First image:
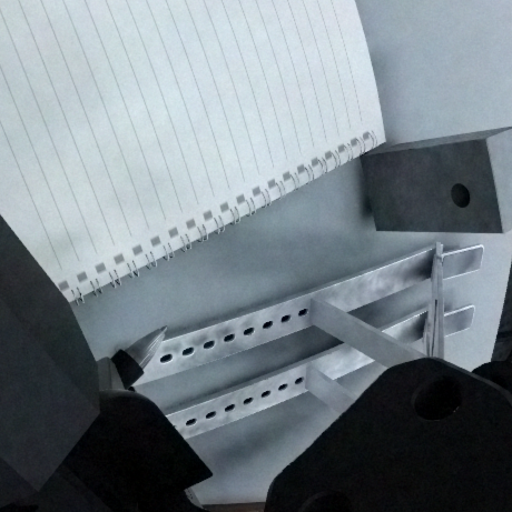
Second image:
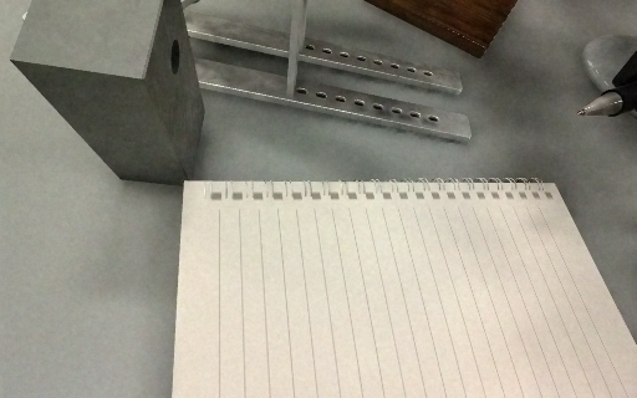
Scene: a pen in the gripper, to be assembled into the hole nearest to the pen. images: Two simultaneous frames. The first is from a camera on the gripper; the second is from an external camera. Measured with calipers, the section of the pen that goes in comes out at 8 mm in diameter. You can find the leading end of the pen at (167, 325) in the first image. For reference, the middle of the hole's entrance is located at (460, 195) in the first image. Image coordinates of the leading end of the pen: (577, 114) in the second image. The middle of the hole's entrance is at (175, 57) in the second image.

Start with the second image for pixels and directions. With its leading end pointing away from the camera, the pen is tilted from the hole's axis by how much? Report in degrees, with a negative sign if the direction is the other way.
-10
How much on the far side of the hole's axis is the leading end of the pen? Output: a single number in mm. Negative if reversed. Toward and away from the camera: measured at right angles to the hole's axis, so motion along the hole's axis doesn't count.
1.0
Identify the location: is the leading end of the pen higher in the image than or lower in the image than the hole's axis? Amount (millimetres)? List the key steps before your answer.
Leading end at (577, 114), hole at (175, 57)
Gap along the axis ≈ 154.0 mm
Pushed straight in, it lands at (176, 50)
Its miss has a component of 7.2 px up in the image
Scale that way ≈ 3.11 px/mm
Offset = 7.2 / 3.11 = 2.3 mm
So: 2.3 mm higher
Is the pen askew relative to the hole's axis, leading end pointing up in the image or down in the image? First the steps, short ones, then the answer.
Leading end at (577, 114)
20 mm back along its center line: (617, 101)
If it were straight, that would be at (620, 121)
The difference has a component of 19.8 px up in the image
At about 2.67 px/mm, that's 19.8 / 2.67 = 7.4 mm
Its rear end leans asin(7.4 / 20) = 22° that way, so its leading end points down in the image
So: Down
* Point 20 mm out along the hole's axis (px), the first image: (434, 207)
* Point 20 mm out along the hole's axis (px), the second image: (235, 66)
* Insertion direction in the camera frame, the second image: [-0.98, -0.11, -0.14]
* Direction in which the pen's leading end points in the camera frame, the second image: [-0.94, 0.30, -0.16]
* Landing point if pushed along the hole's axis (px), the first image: (462, 200)
